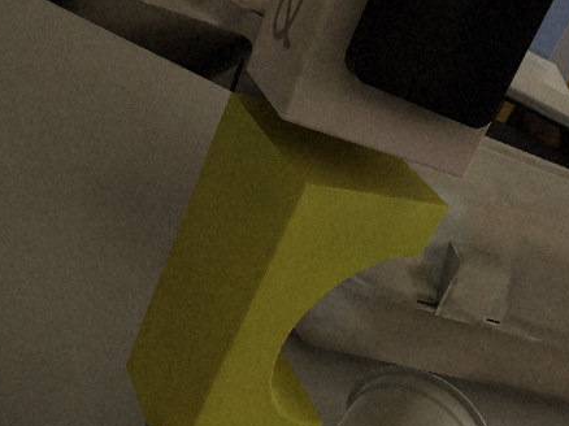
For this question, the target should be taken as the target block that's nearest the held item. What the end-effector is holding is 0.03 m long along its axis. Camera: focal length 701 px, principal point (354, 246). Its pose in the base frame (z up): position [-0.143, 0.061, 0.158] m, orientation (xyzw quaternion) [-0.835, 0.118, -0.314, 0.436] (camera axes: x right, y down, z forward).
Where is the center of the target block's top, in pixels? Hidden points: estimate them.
(340, 148)

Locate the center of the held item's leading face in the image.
(348, 122)

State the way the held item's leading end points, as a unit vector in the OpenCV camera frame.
[-0.37, 0.87, 0.31]

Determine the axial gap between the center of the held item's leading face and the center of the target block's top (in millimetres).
4.4 mm

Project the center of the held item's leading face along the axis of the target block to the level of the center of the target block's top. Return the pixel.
(337, 146)

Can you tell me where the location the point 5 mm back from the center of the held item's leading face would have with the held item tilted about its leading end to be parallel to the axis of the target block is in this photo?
(362, 94)

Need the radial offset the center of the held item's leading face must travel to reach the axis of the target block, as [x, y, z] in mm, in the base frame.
[0.3, -0.5, 0.0]

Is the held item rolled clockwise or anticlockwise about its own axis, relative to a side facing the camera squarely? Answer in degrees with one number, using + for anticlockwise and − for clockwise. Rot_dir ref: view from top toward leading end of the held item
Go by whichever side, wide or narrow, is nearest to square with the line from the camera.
+21

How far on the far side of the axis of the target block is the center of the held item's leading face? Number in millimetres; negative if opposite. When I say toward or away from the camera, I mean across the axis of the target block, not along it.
+0.2

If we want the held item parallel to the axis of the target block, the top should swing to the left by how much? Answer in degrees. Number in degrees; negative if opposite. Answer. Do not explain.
-4

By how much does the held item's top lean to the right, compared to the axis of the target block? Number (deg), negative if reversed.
-4

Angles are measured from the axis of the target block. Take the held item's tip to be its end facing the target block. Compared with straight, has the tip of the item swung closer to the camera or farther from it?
closer

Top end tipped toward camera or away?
away

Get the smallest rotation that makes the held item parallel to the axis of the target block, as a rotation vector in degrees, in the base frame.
[8, -1, 0]

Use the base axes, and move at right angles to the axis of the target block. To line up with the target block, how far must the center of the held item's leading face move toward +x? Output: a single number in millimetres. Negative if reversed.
+0.3

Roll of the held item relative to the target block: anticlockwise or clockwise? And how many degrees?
clockwise, 17°
